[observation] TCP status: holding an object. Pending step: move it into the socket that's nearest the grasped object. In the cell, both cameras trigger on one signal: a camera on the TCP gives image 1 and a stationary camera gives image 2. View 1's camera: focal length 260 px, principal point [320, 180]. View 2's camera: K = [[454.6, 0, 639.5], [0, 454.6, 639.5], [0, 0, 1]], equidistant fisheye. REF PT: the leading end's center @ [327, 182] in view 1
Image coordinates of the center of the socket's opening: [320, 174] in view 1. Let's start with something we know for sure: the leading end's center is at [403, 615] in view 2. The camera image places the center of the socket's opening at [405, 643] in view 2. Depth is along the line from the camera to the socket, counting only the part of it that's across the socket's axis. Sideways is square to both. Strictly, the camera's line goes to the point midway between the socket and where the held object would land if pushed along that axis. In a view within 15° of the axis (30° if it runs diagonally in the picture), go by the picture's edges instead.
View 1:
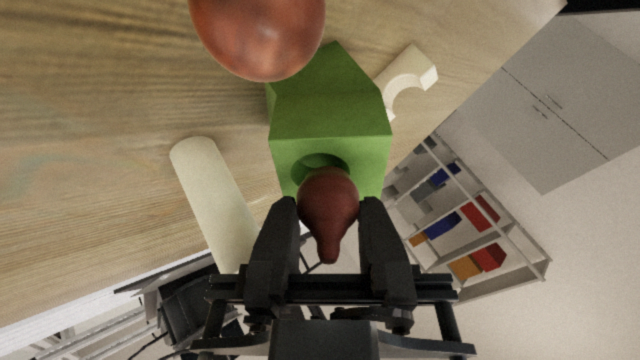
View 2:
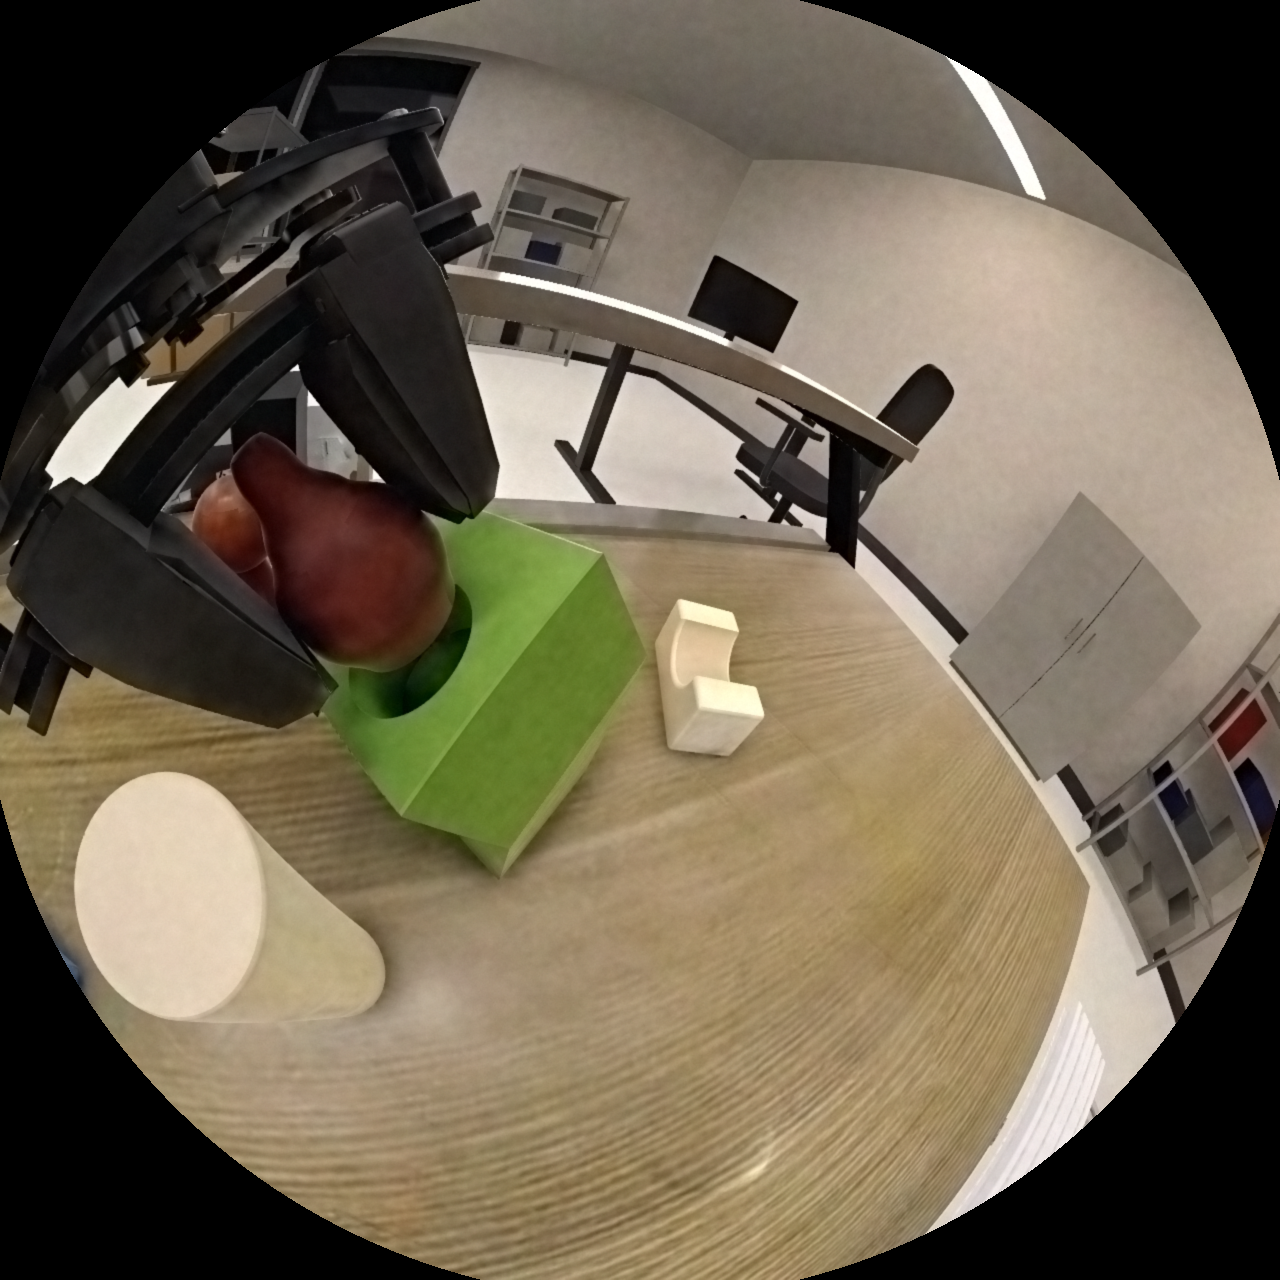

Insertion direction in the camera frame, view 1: [0.00, -0.76, 0.65]
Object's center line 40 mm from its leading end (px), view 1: [328, 251]
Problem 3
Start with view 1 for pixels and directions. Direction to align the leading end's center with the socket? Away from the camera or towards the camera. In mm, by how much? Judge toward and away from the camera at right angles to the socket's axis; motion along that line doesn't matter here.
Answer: 0 mm
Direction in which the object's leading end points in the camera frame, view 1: [0.01, -0.75, 0.66]
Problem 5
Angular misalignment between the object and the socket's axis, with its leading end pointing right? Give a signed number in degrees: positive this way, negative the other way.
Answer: 0
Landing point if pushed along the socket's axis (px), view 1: [327, 174]
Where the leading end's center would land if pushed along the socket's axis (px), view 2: [418, 629]
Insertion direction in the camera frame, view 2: [0.22, 0.51, 0.83]
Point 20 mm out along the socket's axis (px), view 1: [320, 204]
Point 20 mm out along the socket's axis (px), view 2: [342, 586]
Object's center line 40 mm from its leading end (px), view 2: [263, 469]
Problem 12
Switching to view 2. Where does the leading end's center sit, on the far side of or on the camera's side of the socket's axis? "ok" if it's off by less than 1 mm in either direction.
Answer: ok
